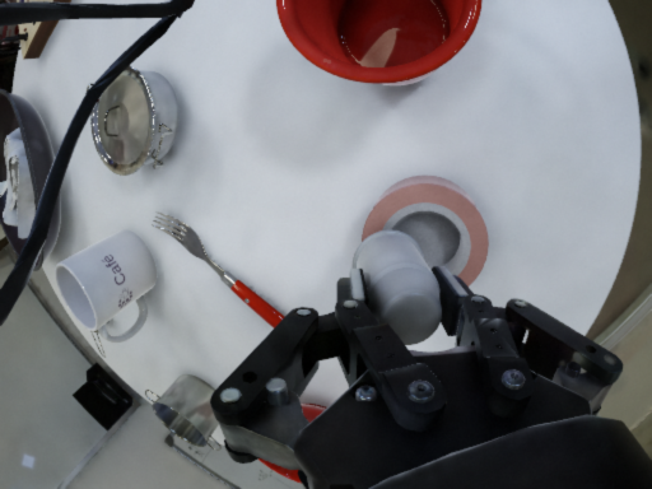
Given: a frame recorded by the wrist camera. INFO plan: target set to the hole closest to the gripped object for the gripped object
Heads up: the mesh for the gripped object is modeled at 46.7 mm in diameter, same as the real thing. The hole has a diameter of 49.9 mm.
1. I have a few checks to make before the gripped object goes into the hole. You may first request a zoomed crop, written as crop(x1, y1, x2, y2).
crop(280, 120, 530, 370)
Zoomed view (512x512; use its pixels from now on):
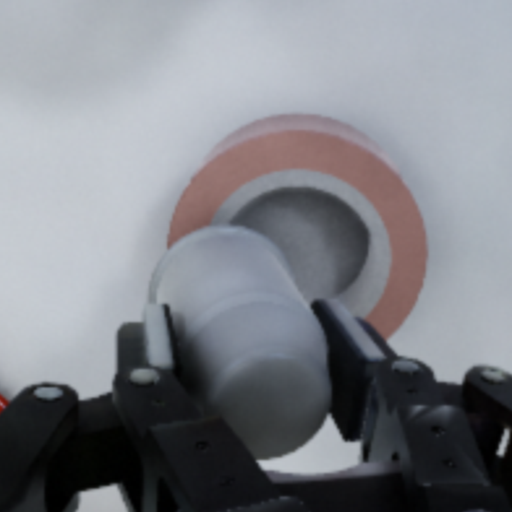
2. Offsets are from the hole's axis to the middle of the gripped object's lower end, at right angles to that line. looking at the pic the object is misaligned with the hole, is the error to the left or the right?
to the left
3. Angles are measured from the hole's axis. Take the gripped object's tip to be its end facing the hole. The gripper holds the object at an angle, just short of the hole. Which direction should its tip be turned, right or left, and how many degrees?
Right, 15 degrees
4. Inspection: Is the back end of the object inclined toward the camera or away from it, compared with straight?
The back end is inclined 8° toward the camera.
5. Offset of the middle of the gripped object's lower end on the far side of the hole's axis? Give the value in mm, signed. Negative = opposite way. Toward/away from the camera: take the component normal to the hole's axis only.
11.5
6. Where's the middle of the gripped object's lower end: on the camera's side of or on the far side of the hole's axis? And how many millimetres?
far side, 11.5 mm
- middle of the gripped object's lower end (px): (221, 295)
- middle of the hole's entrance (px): (296, 261)
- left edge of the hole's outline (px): (219, 249)
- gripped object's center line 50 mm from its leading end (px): (252, 366)
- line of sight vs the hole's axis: 23°
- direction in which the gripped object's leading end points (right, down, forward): [0.03, -0.29, 0.96]
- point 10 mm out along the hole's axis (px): (296, 275)
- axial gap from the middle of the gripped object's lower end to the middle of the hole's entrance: 8.8 mm
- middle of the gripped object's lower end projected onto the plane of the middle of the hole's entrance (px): (224, 283)
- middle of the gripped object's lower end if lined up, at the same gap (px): (296, 273)
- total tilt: 17°
